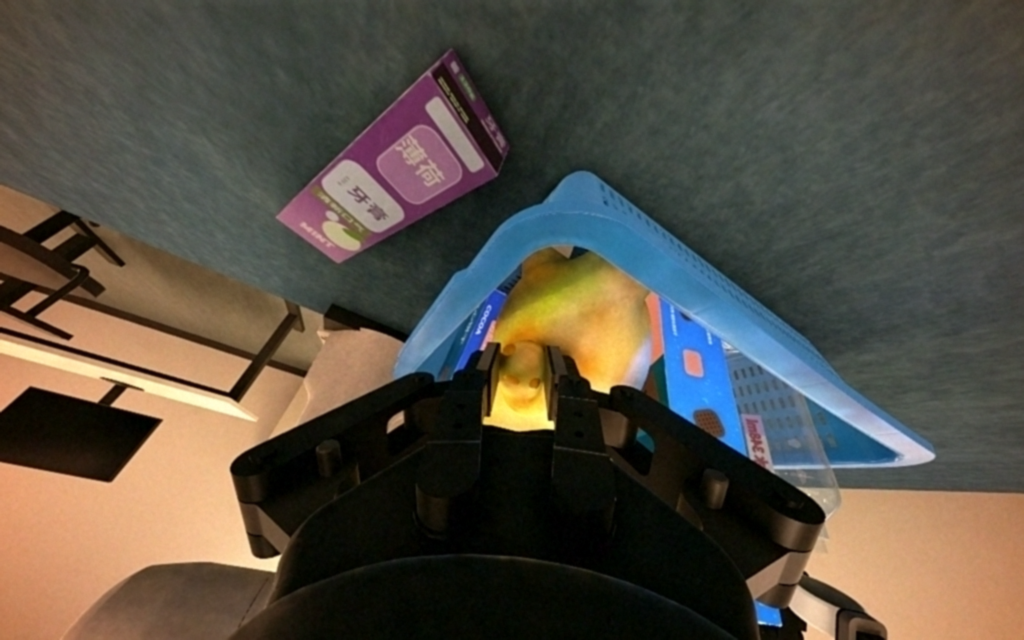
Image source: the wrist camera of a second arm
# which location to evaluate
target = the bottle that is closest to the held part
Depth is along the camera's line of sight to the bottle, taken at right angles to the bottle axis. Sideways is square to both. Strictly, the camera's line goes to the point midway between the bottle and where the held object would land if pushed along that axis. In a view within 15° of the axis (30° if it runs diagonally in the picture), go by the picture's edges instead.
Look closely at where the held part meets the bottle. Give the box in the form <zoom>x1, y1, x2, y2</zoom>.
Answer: <zoom>730, 450, 920, 640</zoom>
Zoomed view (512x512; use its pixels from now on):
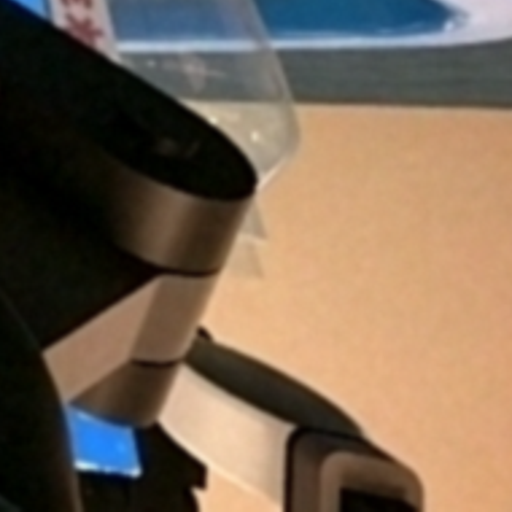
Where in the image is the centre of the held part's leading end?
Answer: (257, 382)
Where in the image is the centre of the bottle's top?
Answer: (184, 265)
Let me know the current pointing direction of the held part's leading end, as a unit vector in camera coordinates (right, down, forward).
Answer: [0.20, -0.97, 0.15]
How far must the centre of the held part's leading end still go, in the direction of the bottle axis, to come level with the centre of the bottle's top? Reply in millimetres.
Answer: 20.4 mm
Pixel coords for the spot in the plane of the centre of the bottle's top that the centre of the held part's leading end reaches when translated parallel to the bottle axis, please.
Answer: (226, 275)
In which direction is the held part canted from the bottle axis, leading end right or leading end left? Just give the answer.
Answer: right
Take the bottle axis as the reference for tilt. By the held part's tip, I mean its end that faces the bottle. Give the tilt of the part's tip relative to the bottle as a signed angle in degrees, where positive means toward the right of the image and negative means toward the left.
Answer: +16°
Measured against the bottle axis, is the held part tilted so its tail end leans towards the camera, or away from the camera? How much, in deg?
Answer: away, 19 deg
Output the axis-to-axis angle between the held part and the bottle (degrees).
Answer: 24 deg
